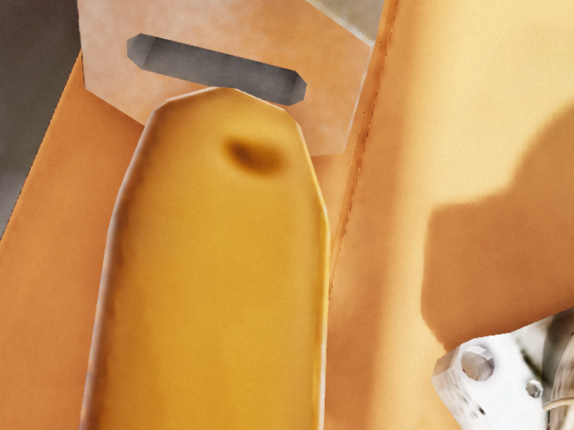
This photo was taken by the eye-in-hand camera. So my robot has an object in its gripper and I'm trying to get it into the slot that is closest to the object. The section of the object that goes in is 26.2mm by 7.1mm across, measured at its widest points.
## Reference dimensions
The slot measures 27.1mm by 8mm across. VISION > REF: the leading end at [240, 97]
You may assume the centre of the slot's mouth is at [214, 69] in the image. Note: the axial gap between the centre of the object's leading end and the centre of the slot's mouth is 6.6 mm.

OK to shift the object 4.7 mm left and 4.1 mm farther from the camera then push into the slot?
No. Swing the object's back end 9° left, pivoting on its leading end. Turn it 10° counterclockwise, as seen from its back end. Then make that move, and slide it straight in.

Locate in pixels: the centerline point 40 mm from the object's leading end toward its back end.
[203, 378]

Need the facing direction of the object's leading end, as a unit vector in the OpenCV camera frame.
[0.11, -0.74, 0.66]

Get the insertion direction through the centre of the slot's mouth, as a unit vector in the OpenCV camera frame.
[0.26, -0.72, 0.64]

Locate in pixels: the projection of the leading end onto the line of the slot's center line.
[202, 103]
